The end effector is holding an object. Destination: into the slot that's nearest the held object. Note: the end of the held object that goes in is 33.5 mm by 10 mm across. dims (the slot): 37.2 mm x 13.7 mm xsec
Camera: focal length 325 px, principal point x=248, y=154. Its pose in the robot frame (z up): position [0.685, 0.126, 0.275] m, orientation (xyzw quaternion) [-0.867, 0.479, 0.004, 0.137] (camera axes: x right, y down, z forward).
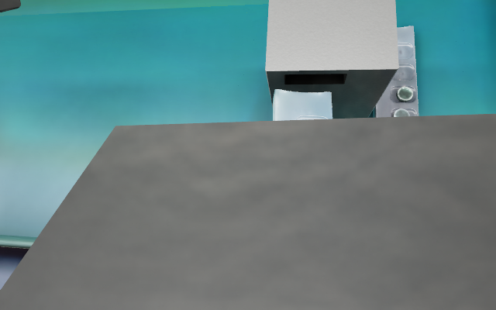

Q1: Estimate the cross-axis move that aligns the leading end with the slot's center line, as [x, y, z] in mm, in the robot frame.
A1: [3.8, -6.7, -2.4]

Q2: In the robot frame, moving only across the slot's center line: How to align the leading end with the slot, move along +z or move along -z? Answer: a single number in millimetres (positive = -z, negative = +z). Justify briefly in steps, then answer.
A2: Move right ≈ 7.6 mm, along [0.50, -0.87, 0.03]
Move farther from the camera ≈ 2.6 mm, along [0.02, -0.03, -1.00]
z: 7.6 × 0.03 + 2.6 × -1.0 = -2.4 mm
Answer: 2.4

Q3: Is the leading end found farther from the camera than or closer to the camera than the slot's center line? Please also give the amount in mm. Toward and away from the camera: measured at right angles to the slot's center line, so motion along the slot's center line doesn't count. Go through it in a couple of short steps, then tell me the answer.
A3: Leading end at x=301, y=94, slot at x=314, y=79
Gap along the axis ≈ 11.1 mm
Pushed straight in, it lands at x=301, y=77
Its miss has a component of 2.0 px closer to the camera
Scale that way ≈ 0.75 px/mm
Offset = 2.0 / 0.75 = 2.7 mm
Answer: Closer, 2.7 mm

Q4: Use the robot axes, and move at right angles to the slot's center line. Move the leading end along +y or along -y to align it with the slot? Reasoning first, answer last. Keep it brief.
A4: Move right ≈ 7.6 mm, along [0.50, -0.87, 0.03]
Move farther from the camera ≈ 2.6 mm, along [0.02, -0.03, -1.00]
y: 7.6 × -0.87 + 2.6 × -0.03 = -6.7 mm
Answer: -y

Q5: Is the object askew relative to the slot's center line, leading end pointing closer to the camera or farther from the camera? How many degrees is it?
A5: Farther, 8°

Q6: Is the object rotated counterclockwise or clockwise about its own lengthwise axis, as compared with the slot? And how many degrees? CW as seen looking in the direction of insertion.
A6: Clockwise, 10°

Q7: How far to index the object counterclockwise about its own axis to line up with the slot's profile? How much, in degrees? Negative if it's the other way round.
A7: 10

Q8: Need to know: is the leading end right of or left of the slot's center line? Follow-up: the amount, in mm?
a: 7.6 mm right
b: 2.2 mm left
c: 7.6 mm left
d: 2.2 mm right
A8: c

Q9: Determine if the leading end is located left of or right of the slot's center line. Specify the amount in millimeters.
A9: Left, 7.6 mm

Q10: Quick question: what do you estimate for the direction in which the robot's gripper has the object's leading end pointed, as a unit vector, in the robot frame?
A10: [0.84, 0.52, -0.13]

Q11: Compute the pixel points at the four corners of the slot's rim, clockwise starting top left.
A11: x=283, y=74, x=347, y=73, x=344, y=84, x=284, y=84

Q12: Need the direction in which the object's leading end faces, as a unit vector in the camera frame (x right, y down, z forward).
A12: [0.04, -0.93, 0.36]

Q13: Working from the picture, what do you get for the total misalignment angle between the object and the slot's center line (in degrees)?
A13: 8°
